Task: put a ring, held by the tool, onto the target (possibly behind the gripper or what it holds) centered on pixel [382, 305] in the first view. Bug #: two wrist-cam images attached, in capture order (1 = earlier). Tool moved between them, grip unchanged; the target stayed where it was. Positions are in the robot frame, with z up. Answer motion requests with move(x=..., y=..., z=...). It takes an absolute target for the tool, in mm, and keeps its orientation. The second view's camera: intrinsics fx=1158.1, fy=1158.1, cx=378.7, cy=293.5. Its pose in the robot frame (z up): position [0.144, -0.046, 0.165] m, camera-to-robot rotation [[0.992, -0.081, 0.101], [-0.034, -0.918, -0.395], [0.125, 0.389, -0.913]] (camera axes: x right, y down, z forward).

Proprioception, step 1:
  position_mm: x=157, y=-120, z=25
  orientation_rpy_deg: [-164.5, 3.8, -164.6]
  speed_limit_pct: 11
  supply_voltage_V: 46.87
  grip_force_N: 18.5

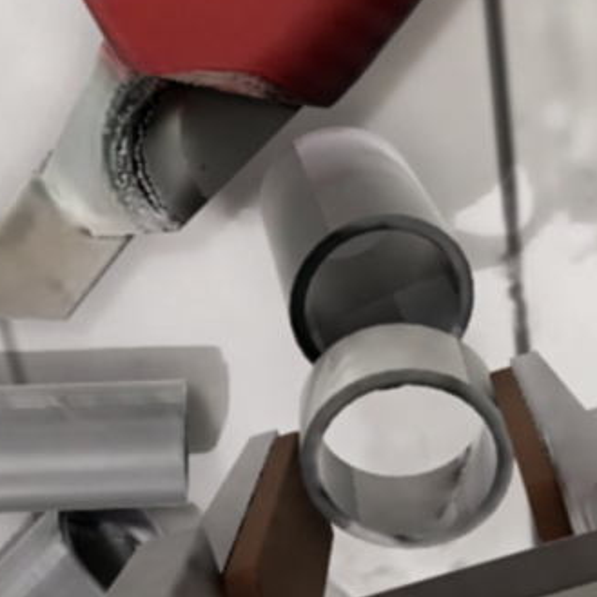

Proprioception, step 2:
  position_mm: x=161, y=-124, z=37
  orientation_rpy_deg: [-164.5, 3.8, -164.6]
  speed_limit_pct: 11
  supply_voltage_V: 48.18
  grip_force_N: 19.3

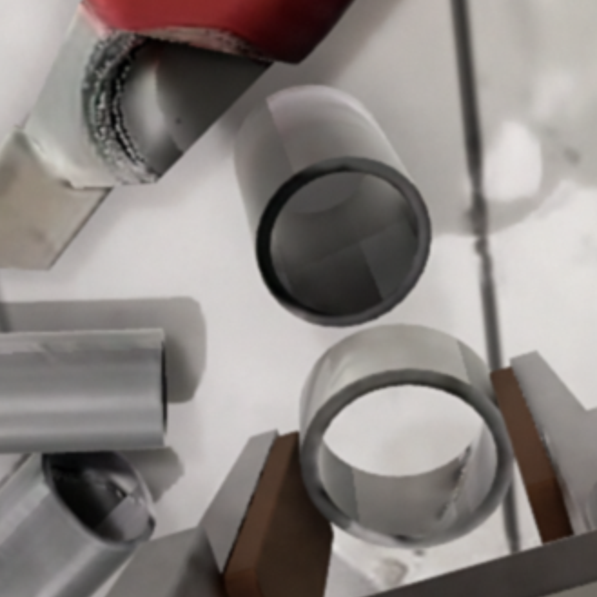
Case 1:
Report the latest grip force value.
19.3 N
